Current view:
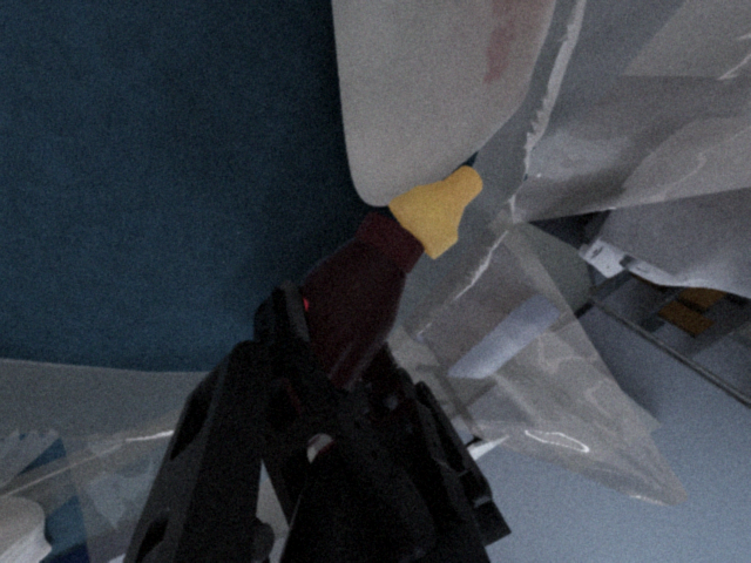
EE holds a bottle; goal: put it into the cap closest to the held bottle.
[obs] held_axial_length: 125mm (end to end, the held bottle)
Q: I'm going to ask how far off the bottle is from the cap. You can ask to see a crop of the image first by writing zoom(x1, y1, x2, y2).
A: zoom(200, 160, 490, 450)
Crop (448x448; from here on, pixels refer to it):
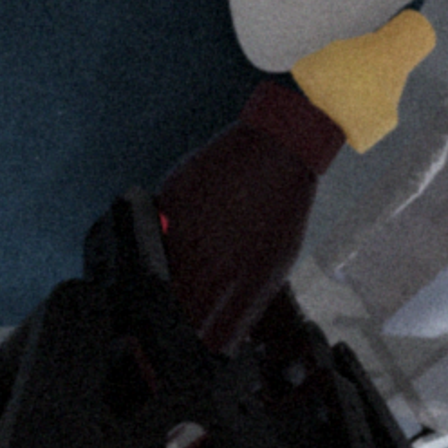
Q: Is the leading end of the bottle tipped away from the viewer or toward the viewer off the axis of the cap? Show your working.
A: If it were straight, the bottle would be seen about 87° from end-on
It's seen about 78° from end-on
Its rear end leans 87 - 78 = 9° toward the viewer, so its leading end points away from the viewer
So: Away
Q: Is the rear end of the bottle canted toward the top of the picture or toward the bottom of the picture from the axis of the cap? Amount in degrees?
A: Down, 15°
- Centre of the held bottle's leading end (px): (303, 111)
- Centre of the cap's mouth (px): (324, 110)
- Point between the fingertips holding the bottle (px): (196, 241)
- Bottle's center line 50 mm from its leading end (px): (226, 227)
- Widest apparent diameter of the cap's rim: 103 px
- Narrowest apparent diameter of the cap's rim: 11 px
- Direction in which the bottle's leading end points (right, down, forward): [0.56, -0.83, -0.01]
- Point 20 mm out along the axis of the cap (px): (284, 145)
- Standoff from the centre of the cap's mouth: 6.7 mm
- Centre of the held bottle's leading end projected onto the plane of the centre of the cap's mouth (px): (317, 99)
